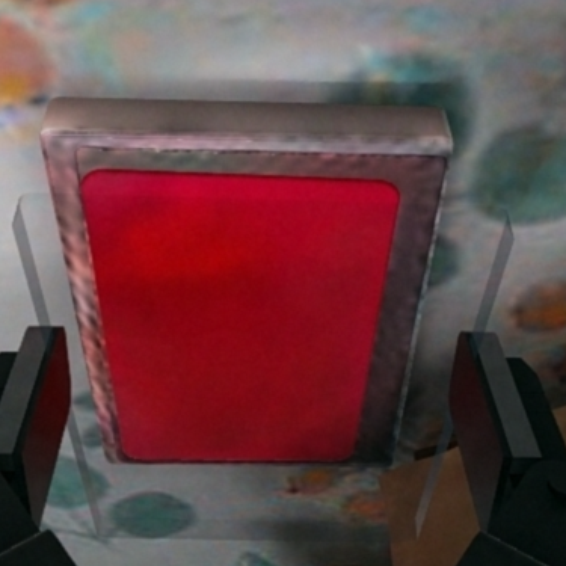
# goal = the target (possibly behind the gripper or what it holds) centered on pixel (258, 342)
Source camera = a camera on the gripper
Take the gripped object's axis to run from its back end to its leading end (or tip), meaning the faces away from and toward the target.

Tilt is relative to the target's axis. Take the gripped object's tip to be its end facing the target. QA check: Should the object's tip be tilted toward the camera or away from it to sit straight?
The tip should be tilted 3° away from the camera.

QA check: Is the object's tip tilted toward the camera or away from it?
The tip is tilted 3° toward the camera.

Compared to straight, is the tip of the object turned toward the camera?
Yes

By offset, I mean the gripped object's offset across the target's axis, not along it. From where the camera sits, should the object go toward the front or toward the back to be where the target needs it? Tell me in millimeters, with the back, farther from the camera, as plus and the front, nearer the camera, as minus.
+8.8 mm

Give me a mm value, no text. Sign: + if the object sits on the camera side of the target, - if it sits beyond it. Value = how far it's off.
8.8

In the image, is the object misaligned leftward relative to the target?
No

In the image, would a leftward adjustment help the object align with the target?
Yes
